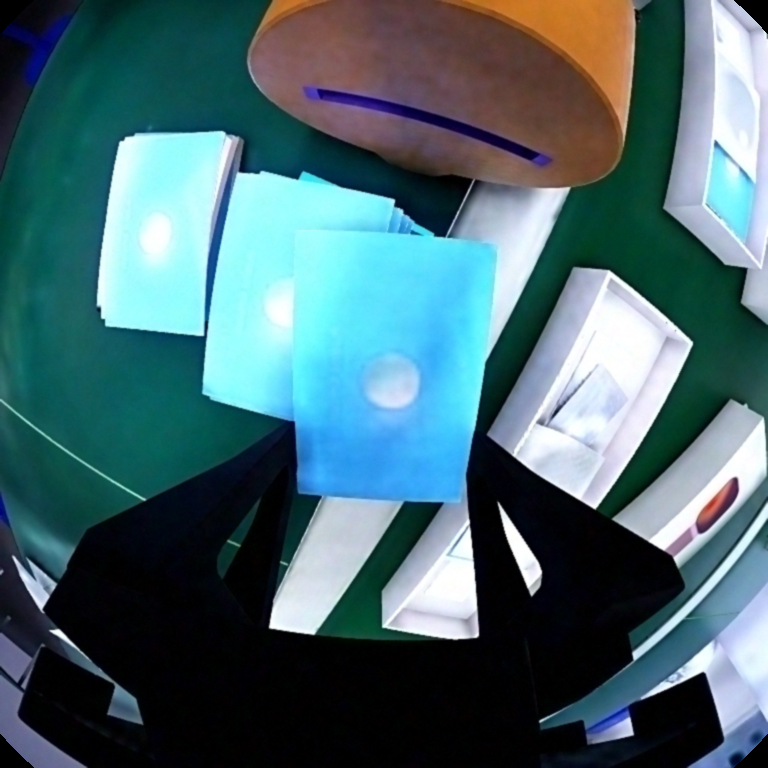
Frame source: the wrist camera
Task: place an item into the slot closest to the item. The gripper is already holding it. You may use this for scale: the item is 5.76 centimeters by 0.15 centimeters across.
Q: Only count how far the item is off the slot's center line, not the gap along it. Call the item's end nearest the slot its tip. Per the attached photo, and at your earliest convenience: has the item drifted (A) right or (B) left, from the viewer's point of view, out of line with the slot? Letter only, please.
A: A
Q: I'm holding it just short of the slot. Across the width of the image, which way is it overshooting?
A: To the right.
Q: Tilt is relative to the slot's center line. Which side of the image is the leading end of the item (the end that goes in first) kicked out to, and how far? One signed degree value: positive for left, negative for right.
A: 12°
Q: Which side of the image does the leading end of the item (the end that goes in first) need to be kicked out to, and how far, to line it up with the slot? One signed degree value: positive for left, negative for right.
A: -12°
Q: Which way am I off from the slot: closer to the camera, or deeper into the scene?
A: Deeper into the scene.
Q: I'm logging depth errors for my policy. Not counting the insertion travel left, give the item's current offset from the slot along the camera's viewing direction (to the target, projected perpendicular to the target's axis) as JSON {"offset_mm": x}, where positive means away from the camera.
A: {"offset_mm": 5}
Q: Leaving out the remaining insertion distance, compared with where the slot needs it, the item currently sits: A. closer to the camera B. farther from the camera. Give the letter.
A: B
